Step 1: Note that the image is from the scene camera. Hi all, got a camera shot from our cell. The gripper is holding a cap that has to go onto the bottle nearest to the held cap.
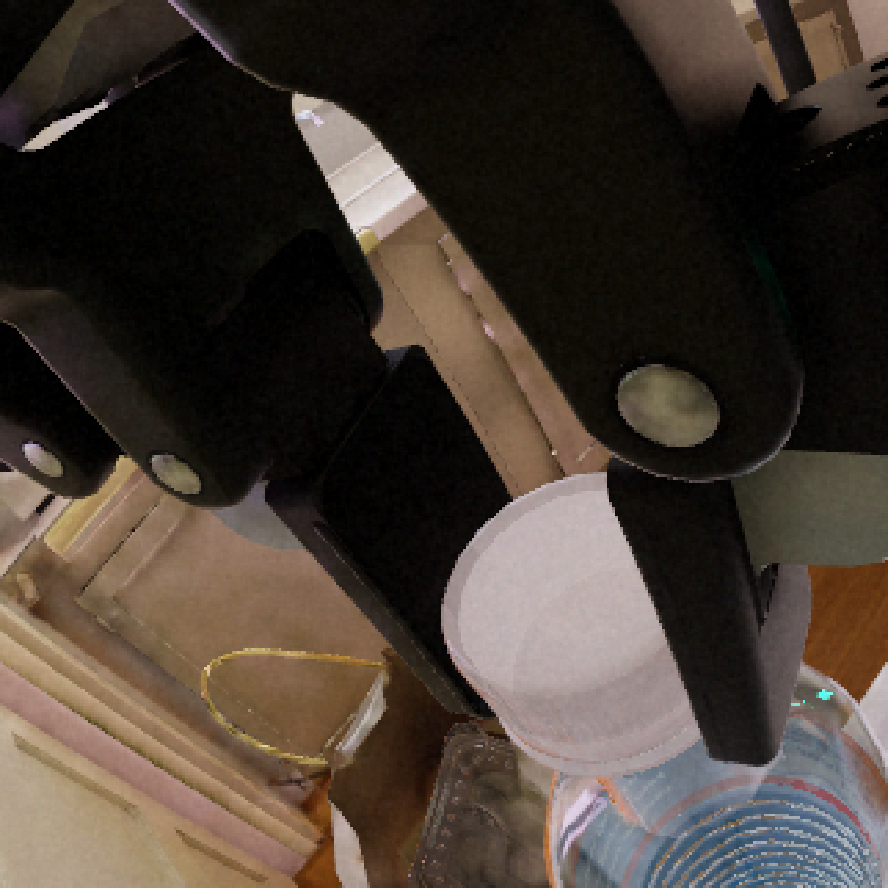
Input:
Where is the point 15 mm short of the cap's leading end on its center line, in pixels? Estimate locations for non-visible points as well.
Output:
(563, 570)
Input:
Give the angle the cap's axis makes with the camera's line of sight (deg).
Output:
37°
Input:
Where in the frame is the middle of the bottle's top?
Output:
(657, 681)
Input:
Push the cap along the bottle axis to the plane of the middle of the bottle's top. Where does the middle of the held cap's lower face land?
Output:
(631, 689)
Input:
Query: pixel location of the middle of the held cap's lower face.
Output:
(614, 655)
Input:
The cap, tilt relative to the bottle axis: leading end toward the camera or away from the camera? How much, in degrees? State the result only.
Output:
Away, 2°
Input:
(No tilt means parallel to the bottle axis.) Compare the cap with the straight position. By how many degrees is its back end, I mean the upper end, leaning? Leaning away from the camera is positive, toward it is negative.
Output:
-2°
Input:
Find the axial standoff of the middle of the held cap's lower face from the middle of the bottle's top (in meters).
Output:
0.007 m
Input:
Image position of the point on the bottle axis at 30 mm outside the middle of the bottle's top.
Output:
(565, 492)
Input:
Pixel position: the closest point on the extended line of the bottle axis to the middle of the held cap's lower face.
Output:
(641, 646)
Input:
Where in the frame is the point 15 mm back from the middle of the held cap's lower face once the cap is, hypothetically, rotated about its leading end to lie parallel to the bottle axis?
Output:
(565, 565)
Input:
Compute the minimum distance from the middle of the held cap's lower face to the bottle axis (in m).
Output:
0.003 m
